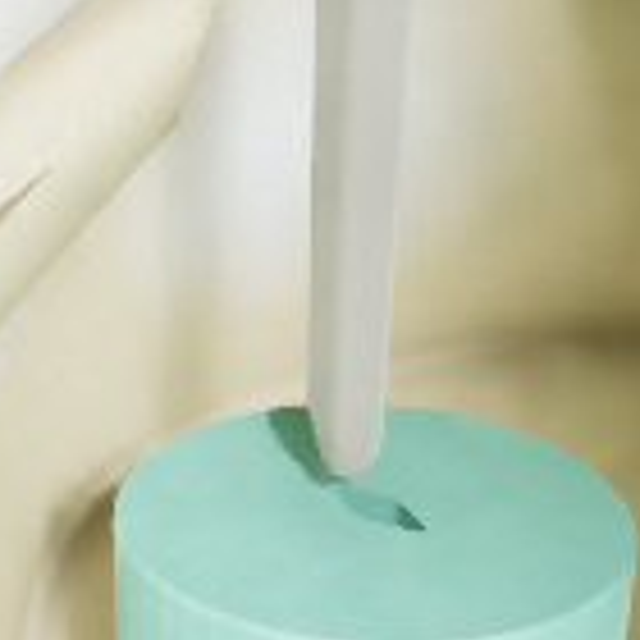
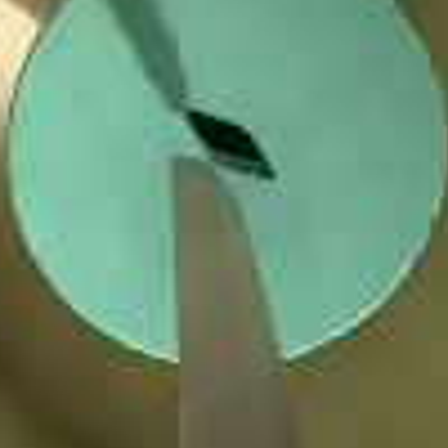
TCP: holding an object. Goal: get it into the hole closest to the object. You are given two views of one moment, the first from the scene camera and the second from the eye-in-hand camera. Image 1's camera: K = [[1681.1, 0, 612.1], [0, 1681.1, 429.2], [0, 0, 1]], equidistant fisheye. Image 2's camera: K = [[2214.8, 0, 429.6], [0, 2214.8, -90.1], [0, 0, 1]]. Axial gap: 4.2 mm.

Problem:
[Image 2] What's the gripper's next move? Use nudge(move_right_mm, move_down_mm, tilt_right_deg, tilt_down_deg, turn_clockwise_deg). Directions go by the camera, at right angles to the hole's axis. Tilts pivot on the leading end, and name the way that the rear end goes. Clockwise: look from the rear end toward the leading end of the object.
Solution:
nudge(2.9, -2.0, 1, -8, 0)
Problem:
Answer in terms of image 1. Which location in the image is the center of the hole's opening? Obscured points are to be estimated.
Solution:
(376, 507)
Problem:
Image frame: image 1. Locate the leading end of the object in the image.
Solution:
(342, 471)
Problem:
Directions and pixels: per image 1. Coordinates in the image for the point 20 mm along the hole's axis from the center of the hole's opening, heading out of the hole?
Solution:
(390, 290)
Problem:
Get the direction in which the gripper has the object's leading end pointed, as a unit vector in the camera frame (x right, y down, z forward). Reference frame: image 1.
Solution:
[-0.10, 0.84, 0.53]
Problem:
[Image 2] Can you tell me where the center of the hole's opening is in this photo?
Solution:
(230, 146)
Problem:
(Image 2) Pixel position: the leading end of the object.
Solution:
(203, 170)
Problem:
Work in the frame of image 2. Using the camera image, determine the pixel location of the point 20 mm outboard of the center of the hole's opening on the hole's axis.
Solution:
(241, 164)
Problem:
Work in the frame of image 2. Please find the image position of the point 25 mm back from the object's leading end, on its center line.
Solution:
(211, 237)
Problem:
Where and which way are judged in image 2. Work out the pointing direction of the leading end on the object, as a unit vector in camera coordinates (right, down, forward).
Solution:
[-0.13, -0.13, 0.98]
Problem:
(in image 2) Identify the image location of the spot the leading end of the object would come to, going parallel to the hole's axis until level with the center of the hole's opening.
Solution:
(201, 166)
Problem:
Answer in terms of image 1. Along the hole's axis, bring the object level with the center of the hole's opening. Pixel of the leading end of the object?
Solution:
(340, 514)
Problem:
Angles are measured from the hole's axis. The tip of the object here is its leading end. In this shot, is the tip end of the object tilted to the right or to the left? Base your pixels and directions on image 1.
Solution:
It's tilted to the right.
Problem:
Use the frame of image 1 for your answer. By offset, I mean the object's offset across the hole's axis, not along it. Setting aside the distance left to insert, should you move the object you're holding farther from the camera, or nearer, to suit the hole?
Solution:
Farther
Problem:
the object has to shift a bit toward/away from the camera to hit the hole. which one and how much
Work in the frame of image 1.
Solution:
away, 1.7 mm
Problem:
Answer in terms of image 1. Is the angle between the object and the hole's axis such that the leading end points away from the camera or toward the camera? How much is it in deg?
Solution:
8° away
